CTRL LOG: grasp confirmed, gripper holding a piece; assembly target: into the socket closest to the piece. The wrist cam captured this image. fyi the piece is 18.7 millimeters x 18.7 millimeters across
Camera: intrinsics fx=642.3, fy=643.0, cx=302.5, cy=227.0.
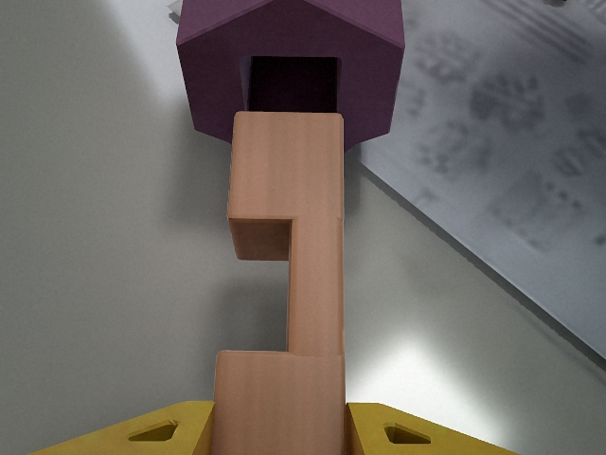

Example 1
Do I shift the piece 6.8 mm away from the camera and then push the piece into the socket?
Not yet. Swing the piece's tail end 7° toward the camera, pivoting on its leading end. Then make that move, and guide it straight in.
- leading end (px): (289, 139)
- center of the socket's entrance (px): (291, 93)
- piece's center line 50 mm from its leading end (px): (280, 421)
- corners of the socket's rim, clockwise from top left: (238, 55), (342, 57), (337, 125), (246, 124)
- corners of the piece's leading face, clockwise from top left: (234, 108), (343, 110), (337, 165), (242, 163)
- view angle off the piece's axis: 58°
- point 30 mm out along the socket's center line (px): (286, 214)
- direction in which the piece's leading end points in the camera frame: [0.02, -0.91, 0.41]
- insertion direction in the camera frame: [0.02, -0.85, 0.52]
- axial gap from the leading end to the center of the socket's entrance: 17.9 mm
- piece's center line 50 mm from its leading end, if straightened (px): (279, 412)
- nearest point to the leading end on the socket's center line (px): (288, 161)
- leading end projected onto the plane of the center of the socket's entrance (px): (292, 68)
